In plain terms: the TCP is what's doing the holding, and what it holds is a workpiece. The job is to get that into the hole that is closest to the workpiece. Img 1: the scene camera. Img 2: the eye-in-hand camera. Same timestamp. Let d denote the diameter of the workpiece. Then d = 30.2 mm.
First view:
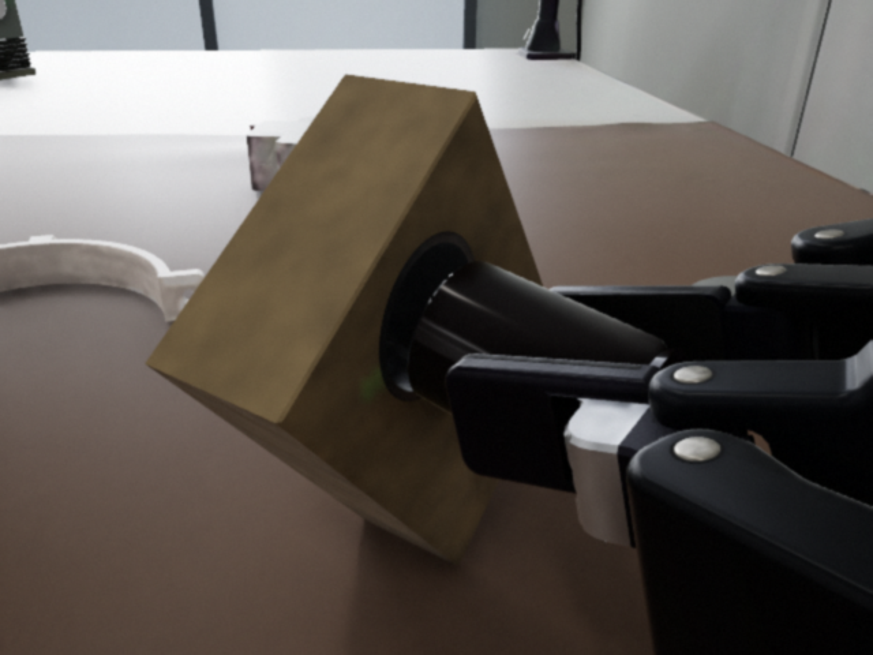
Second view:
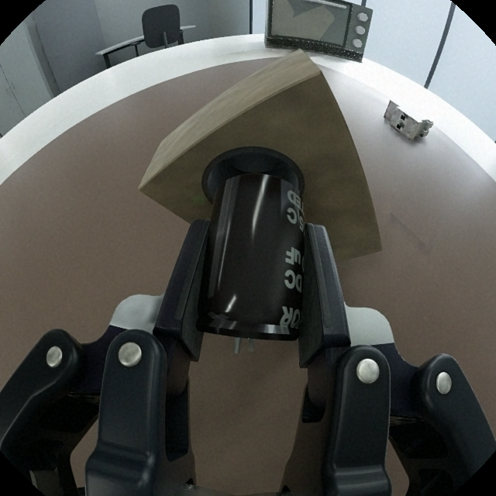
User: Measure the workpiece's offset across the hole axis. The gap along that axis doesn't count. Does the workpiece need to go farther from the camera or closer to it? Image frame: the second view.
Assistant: Closer to the camera, by 2 mm.

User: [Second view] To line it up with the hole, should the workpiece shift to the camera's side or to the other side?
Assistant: the camera's side

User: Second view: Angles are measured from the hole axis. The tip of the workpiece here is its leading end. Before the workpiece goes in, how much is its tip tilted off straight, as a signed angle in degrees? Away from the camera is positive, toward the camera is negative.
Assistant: -7°

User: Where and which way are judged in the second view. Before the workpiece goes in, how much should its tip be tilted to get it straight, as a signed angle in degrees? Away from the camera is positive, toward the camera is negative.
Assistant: +7°

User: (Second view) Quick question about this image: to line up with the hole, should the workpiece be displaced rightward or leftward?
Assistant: It should be displaced leftward.

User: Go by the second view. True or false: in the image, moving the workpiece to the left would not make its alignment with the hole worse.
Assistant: True

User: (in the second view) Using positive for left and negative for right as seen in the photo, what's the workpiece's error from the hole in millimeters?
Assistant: -2 mm

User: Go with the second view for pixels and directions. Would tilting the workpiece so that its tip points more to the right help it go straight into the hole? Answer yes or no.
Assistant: no

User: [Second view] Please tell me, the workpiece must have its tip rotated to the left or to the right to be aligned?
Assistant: To the left.
